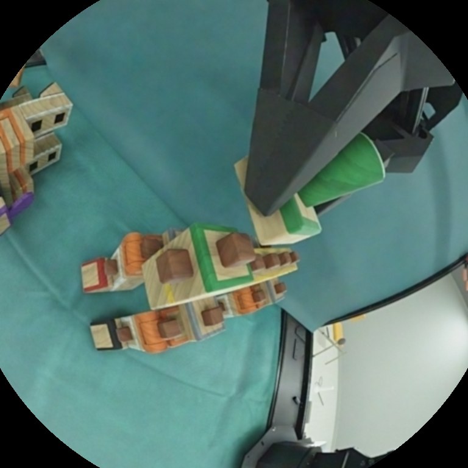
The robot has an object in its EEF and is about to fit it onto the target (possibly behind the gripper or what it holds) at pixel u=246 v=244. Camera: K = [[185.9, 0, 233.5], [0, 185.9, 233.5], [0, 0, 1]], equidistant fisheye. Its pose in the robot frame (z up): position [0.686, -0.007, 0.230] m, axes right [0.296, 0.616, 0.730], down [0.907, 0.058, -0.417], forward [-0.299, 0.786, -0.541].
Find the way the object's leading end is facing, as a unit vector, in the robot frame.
[-0.07, 0.00, -1.00]

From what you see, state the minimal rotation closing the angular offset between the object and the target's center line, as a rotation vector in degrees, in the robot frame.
[0, -4, 0]

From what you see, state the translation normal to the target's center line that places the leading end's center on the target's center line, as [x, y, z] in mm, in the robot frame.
[9.3, 2.7, 0.0]

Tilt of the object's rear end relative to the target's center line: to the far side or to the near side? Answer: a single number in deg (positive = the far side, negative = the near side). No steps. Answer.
-1

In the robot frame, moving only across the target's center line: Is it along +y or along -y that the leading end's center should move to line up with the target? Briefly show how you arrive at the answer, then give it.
Move toward the bottom of the picture ≈ 9.7 mm, along [0.94, 0.33, 0.00]
Move to the far side ≈ -0.5 mm, along [-0.33, 0.94, 0.00]
y: 9.7 × 0.33 + -0.5 × 0.94 = 2.7 mm
Final answer: +y

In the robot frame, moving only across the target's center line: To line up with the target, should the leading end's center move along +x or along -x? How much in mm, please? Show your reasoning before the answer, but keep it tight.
Move toward the bottom of the picture ≈ 9.7 mm, along [0.94, 0.33, 0.00]
Move to the far side ≈ -0.5 mm, along [-0.33, 0.94, 0.00]
x: 9.7 × 0.94 + -0.5 × -0.33 = 9.3 mm
Final answer: 9.3 mm +x

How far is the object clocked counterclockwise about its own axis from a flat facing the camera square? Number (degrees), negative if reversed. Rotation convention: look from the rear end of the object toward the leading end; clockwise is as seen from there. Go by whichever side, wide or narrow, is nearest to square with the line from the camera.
-20

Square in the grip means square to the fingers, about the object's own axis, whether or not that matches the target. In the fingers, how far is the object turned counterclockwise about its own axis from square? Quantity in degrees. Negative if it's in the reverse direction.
2

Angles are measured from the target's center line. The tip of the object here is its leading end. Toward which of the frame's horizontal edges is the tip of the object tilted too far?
Toward the top edge

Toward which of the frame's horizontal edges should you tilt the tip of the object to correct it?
Toward the bottom edge
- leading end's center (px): (265,208)
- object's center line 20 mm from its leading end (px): (309,186)
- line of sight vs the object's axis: 68°
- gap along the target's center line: 16.1 mm
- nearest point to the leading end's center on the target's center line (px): (276,229)
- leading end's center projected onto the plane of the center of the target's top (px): (236,225)
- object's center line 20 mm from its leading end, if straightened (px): (307,183)
